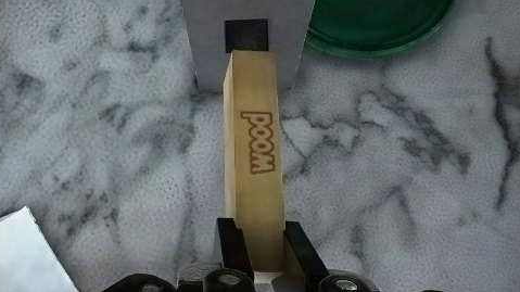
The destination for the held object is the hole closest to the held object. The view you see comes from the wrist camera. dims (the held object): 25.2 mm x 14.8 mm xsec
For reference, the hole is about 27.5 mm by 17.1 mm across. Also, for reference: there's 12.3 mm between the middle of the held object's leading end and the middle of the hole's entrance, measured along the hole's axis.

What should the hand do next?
Swing the held object's rear end 7° to the far side, pivoting on its leading end. Twist it 9° counterclockwise, as seen from its rear end. Then slide it straight in.
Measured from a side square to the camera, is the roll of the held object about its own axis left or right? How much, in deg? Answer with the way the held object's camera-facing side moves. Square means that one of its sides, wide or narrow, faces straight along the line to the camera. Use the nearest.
Right, 11°
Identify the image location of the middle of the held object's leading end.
(247, 68)
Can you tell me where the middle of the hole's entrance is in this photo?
(247, 37)
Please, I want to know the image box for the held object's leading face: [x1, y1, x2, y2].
[223, 49, 274, 85]
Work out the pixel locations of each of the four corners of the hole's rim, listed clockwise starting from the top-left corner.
(223, 20), (273, 18), (268, 52), (225, 53)
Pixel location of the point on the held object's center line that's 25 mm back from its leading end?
(249, 131)
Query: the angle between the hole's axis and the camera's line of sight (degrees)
64°
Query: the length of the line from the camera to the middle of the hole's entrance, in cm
20.0 cm
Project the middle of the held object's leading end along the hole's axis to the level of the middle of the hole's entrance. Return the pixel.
(246, 37)
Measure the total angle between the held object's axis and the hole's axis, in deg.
7°
